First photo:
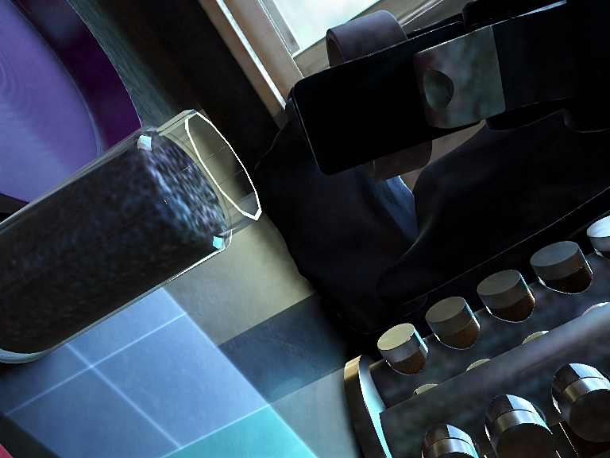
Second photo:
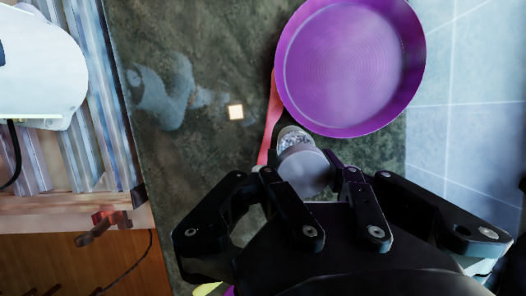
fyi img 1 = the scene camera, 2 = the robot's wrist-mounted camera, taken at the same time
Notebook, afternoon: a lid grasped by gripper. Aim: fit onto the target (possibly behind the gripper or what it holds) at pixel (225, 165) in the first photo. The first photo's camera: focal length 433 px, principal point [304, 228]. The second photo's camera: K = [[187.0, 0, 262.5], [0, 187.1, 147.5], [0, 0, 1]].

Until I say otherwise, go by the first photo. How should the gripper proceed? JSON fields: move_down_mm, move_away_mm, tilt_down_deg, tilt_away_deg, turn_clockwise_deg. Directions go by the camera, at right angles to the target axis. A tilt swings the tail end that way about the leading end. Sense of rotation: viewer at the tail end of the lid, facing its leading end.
{"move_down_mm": -5.4, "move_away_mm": -0.2, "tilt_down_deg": -13, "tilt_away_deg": -5, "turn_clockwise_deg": 0}
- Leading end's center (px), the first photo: [350, 110]
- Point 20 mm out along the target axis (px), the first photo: [283, 128]
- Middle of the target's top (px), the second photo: [296, 151]
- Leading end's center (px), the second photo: [300, 166]
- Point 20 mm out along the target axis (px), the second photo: [298, 155]
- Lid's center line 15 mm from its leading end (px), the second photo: [303, 176]
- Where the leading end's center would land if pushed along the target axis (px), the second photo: [296, 156]
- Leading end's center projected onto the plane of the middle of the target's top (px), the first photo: [236, 180]
